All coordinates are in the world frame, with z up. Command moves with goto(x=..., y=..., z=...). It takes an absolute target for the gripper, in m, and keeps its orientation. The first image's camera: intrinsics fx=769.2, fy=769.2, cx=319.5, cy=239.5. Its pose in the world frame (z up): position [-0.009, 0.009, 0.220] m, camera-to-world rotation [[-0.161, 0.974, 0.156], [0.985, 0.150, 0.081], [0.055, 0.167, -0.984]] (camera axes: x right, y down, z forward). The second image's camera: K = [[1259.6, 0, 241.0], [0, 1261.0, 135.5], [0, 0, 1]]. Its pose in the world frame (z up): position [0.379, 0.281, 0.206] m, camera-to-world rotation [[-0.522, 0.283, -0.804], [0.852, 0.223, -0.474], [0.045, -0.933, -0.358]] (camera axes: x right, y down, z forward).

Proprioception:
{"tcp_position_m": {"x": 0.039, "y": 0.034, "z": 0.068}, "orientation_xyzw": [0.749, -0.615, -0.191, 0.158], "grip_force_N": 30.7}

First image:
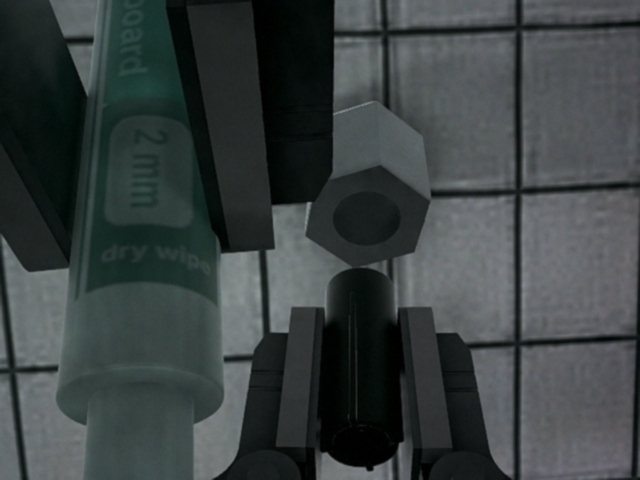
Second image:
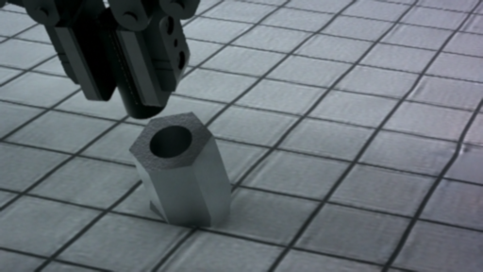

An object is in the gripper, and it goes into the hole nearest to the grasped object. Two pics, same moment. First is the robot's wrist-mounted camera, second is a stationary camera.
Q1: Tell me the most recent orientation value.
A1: [0.749, -0.615, -0.191, 0.158]

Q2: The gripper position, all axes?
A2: {"x": 0.039, "y": 0.034, "z": 0.068}

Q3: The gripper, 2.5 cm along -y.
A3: goto(x=0.039, y=0.009, z=0.068)

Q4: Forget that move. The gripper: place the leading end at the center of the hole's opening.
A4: goto(x=0.024, y=0.035, z=0.049)
